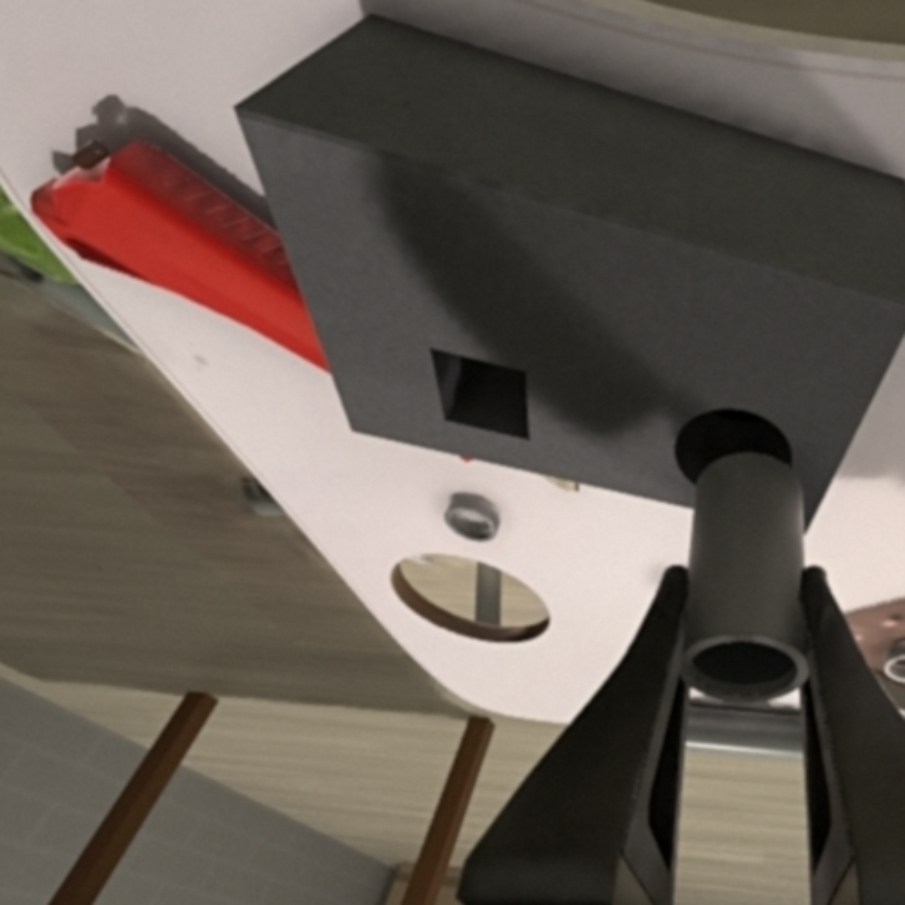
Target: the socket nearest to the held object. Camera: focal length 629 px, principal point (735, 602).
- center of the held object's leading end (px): (748, 494)
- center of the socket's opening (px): (733, 457)
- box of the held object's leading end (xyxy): [695, 452, 801, 530]
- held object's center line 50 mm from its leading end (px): (743, 670)
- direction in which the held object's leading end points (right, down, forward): [0.03, -0.80, 0.60]
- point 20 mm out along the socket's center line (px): (723, 520)
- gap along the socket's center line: 0.0035 m
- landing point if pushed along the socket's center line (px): (749, 483)
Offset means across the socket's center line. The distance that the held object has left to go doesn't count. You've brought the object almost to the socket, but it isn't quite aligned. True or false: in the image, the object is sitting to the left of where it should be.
False
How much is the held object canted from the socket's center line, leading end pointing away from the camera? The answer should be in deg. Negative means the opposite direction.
+3
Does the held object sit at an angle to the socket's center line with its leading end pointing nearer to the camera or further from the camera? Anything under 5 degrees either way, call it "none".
none
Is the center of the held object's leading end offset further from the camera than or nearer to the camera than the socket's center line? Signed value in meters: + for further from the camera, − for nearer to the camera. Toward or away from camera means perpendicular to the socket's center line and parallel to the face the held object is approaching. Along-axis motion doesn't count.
+0.0078
